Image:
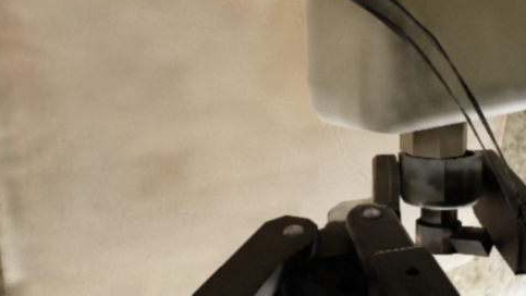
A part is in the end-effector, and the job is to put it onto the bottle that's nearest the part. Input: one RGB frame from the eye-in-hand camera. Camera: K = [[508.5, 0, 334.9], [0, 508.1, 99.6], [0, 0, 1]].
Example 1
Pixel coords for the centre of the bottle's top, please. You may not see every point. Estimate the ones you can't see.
(433, 149)
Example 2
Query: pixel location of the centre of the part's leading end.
(439, 151)
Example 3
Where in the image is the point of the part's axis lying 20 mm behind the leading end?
(438, 215)
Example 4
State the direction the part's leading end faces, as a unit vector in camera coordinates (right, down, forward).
[0.00, -1.00, -0.08]
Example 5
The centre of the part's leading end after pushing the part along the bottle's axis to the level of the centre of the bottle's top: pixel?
(439, 145)
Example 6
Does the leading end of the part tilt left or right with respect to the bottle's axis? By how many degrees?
0 degrees
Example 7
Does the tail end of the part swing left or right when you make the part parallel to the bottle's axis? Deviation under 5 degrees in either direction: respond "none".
none
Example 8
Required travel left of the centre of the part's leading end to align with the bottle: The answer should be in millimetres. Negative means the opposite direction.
+1.9
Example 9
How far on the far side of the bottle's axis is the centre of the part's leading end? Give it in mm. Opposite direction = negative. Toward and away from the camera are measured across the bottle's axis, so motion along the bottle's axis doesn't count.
+5.5
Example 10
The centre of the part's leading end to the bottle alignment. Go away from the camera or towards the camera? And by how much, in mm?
5.5 mm towards
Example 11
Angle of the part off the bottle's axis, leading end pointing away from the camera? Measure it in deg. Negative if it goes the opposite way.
+5
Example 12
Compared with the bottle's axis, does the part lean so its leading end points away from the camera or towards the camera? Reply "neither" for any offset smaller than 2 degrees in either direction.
Away
